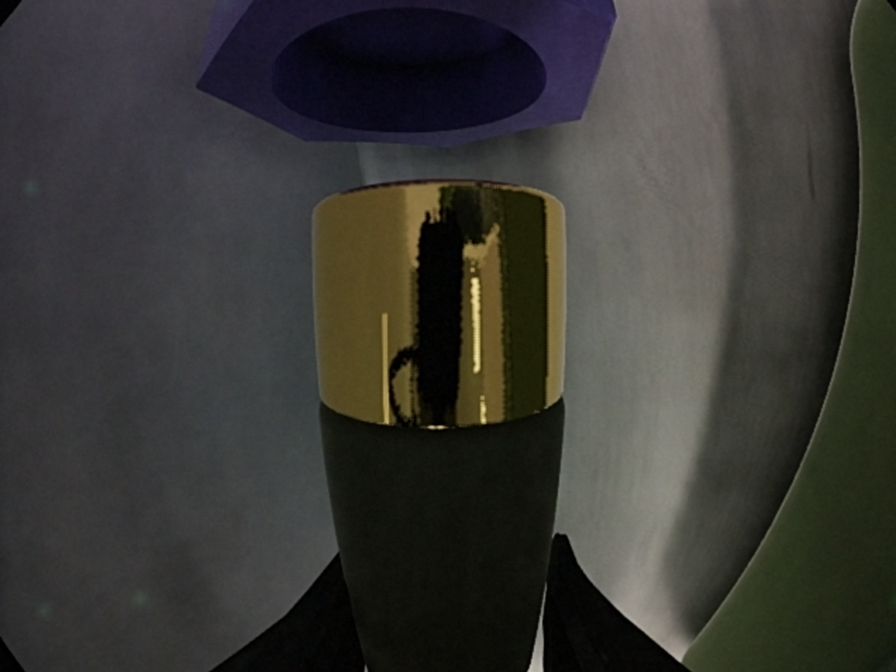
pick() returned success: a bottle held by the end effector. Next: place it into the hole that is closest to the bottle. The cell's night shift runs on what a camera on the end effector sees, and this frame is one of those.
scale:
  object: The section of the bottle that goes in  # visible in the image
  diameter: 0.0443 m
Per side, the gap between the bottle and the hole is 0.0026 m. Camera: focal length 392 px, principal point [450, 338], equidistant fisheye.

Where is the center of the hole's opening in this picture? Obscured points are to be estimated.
[407, 87]
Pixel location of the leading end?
[438, 207]
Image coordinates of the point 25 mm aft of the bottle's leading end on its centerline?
[440, 346]
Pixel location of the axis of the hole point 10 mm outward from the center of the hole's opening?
[406, 136]
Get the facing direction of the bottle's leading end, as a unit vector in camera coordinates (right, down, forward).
[-0.01, -0.99, -0.15]
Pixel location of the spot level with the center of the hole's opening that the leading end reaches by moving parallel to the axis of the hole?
[438, 93]
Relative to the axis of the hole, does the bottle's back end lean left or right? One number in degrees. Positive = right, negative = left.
1
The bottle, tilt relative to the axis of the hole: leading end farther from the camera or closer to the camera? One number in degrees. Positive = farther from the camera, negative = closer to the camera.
1
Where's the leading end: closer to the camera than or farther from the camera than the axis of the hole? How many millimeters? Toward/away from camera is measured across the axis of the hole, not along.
2.6 mm farther
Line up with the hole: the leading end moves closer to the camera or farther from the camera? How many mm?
2.6 mm closer
